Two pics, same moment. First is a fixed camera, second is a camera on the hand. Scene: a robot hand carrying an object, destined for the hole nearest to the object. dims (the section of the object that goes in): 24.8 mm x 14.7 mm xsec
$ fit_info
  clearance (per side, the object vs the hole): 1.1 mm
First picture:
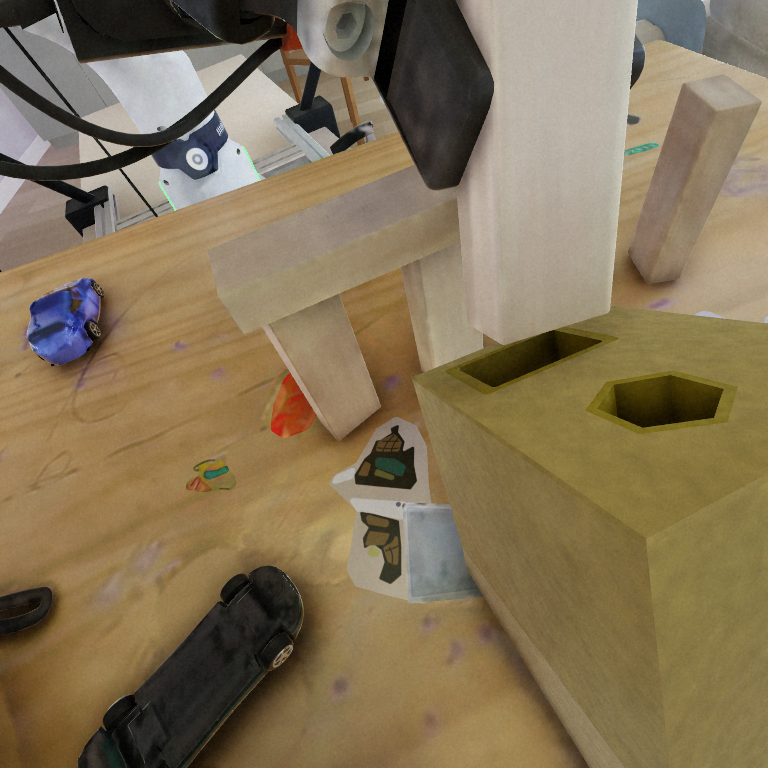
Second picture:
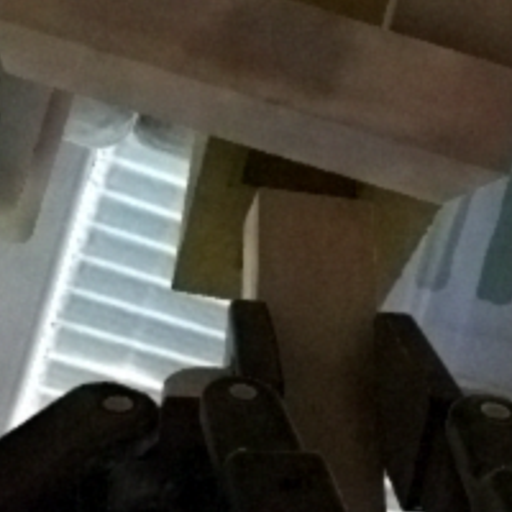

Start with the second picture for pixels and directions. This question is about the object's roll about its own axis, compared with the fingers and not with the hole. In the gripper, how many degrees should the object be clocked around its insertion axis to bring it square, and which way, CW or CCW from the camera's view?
5° CCW

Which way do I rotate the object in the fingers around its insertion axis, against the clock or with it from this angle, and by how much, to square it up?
Against the clock, 5°

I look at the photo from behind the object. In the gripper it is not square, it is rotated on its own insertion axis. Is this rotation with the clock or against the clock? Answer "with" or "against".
with

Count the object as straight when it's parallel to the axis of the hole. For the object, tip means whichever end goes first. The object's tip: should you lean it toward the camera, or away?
away

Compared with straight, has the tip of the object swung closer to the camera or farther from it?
closer

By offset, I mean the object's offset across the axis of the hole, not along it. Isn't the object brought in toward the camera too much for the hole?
No

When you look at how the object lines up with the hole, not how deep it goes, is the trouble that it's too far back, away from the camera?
Yes

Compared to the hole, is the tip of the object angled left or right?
Left.
